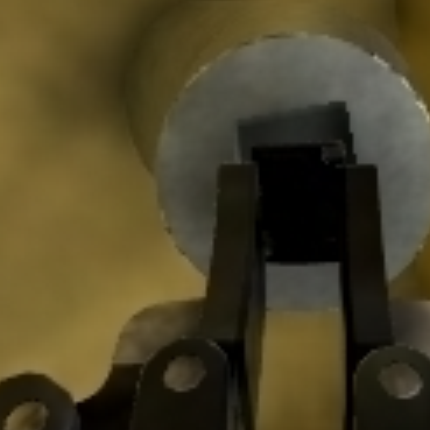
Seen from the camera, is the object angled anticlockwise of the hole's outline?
No
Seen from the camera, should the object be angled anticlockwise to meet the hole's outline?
Yes
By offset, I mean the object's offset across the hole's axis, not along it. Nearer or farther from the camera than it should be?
farther
